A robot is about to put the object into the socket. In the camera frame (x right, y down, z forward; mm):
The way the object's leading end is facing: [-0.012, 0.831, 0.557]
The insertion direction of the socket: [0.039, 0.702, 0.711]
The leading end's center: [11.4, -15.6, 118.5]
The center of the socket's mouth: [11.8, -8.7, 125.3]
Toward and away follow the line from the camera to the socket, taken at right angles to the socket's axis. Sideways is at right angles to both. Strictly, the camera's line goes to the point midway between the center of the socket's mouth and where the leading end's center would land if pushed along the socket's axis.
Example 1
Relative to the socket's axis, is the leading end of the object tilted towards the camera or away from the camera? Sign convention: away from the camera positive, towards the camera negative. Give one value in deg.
-12
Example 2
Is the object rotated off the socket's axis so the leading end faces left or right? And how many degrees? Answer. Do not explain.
Left, 2°
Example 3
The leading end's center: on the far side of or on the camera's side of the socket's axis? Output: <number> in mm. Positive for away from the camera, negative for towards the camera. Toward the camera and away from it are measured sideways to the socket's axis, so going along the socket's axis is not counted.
0.2
